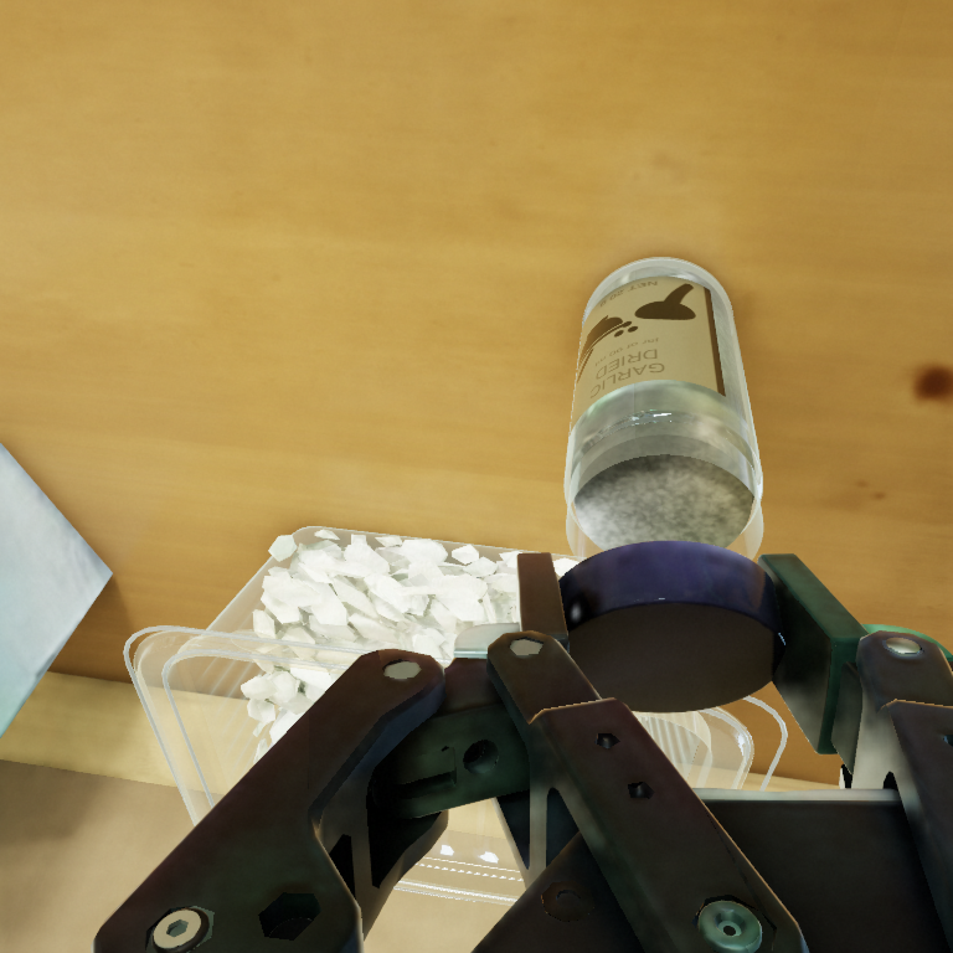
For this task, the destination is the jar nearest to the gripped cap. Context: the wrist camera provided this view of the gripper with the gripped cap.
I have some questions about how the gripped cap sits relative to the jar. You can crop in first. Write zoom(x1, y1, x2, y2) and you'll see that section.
zoom(330, 270, 800, 740)
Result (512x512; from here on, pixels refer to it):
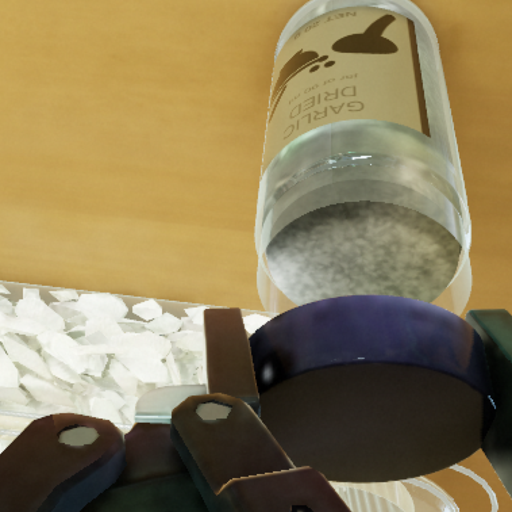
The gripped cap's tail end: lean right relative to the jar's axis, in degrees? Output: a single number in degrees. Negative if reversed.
3
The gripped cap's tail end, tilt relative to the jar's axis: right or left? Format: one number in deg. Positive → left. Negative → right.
-3
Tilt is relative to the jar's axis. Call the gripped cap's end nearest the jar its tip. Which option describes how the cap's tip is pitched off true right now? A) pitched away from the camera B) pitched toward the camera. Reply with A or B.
B
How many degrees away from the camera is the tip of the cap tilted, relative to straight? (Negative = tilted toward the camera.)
-11°
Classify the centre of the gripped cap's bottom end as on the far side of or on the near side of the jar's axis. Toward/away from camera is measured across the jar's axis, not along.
Far side
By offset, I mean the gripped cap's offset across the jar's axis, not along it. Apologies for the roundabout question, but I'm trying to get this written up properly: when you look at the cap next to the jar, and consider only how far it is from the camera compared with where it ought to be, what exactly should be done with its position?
Move it closer to the camera
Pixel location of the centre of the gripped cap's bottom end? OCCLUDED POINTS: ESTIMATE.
[359, 365]
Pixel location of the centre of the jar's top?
[360, 256]
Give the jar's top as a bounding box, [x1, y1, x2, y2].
[265, 179, 460, 324]
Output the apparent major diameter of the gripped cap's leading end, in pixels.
248
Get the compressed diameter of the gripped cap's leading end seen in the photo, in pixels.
130
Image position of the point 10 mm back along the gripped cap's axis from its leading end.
[363, 414]
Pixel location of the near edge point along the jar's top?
[359, 178]
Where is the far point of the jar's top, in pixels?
[362, 324]
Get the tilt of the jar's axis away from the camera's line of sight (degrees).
40
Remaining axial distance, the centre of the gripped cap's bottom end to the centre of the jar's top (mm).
19.2 mm
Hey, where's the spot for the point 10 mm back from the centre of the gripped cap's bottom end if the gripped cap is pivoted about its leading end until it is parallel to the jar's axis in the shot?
[360, 407]
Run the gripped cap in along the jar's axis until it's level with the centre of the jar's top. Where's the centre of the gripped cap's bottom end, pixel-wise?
[357, 295]
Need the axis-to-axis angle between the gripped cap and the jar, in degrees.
12
